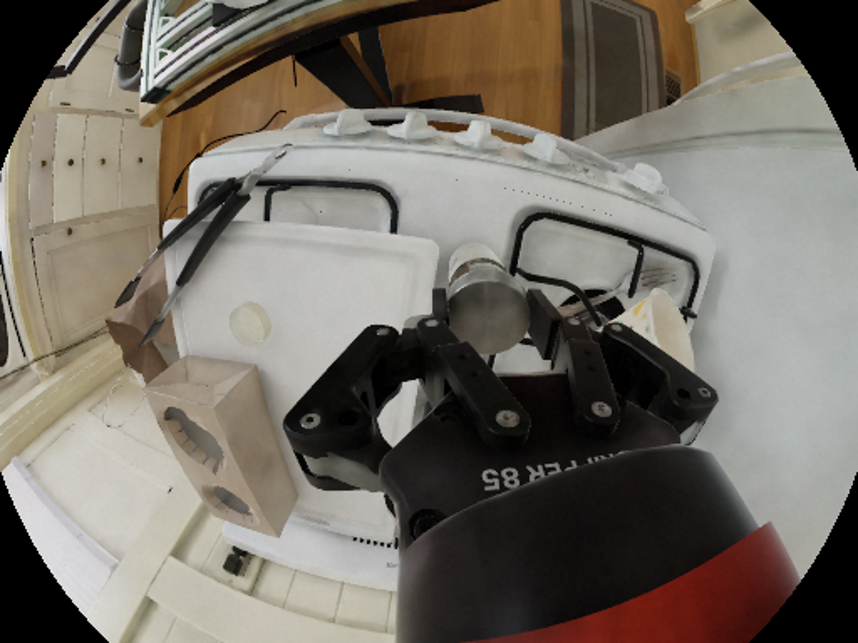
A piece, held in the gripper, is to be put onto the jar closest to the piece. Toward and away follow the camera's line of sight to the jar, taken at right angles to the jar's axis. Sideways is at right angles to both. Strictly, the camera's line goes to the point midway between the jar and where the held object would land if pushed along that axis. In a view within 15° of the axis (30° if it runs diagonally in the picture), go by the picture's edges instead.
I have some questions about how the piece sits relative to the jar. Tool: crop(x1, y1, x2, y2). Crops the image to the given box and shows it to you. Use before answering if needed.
crop(420, 220, 590, 390)
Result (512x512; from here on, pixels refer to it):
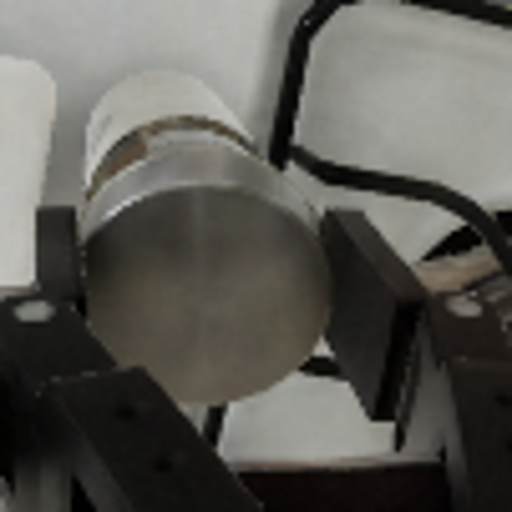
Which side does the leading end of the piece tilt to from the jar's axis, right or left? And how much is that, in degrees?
Right, 7 degrees
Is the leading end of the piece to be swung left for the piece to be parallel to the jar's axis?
Yes
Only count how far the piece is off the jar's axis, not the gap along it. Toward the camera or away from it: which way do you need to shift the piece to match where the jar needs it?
Away
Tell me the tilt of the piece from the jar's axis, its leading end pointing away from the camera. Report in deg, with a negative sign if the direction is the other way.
-8
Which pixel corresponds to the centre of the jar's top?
(190, 232)
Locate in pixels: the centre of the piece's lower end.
(199, 263)
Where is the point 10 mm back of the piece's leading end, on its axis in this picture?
(201, 291)
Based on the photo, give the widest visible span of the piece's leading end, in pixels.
254 px
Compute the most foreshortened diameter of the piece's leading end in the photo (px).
220 px
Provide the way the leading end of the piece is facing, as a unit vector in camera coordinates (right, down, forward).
[0.13, -0.53, 0.84]
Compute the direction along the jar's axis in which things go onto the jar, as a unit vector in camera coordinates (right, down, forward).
[0.06, -0.38, 0.92]
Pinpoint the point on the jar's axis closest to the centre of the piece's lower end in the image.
(204, 274)
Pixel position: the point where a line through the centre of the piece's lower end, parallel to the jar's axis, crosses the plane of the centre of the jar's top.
(186, 222)
